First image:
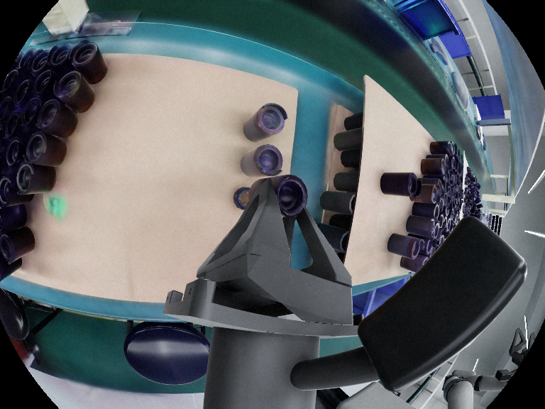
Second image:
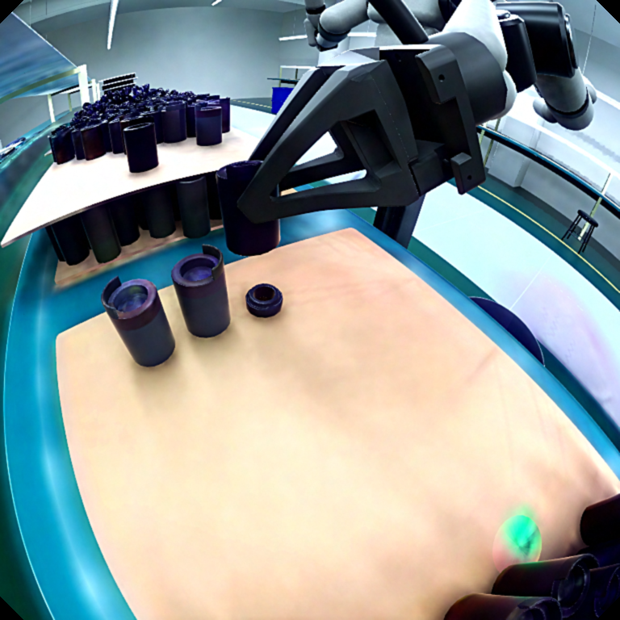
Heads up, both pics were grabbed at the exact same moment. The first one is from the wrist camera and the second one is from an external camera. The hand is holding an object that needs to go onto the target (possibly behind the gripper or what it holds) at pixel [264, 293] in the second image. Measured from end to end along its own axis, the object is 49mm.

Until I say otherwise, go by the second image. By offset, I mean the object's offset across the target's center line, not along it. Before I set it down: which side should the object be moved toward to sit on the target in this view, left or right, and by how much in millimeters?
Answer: Right, 6.0 millimeters
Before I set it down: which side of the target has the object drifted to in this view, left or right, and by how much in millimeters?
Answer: Left, 6.0 millimeters
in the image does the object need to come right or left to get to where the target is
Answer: right
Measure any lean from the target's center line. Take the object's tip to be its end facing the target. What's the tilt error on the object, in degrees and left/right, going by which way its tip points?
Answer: 4.0° right
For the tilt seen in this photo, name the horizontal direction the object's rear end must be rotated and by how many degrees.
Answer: Right, 4.0°
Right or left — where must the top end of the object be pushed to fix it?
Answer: It must be pushed to the right.
